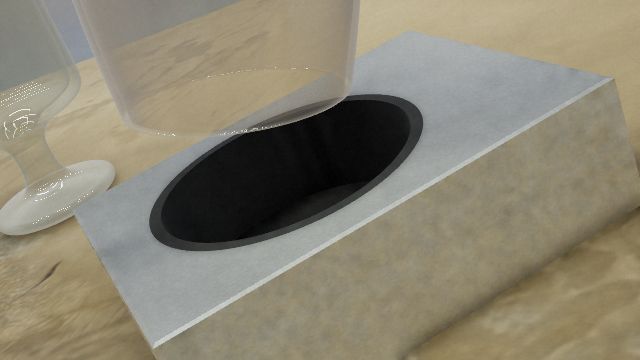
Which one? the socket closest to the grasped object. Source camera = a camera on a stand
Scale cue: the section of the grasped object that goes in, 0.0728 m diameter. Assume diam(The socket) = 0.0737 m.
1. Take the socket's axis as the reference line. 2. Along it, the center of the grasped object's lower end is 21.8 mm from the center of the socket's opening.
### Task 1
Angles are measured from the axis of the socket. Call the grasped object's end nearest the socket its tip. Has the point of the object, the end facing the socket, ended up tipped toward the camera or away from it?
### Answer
Toward the camera
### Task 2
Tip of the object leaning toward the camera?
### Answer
Yes
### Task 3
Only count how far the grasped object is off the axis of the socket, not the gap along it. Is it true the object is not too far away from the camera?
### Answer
No
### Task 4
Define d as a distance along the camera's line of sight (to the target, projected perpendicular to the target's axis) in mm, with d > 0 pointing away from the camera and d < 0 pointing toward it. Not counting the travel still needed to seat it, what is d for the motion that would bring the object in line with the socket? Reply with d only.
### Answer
-1.7
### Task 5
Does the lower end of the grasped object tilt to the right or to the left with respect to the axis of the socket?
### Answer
left
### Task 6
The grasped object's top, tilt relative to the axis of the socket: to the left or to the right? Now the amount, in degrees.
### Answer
14.5 degrees right
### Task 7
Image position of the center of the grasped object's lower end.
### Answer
(238, 100)
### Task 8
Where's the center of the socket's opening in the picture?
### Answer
(283, 164)
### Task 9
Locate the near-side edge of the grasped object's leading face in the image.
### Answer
(252, 132)
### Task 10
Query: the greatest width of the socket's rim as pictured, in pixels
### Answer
268
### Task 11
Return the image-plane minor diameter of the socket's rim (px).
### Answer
103
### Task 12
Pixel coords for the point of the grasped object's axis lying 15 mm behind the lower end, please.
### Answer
(229, 45)
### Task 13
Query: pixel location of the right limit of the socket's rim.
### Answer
(404, 111)
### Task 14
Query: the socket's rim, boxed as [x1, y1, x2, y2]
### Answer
[160, 100, 410, 242]
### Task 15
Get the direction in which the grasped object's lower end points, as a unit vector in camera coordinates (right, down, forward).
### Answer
[0.12, 0.93, 0.35]
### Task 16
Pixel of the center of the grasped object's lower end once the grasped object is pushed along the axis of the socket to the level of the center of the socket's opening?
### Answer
(268, 169)
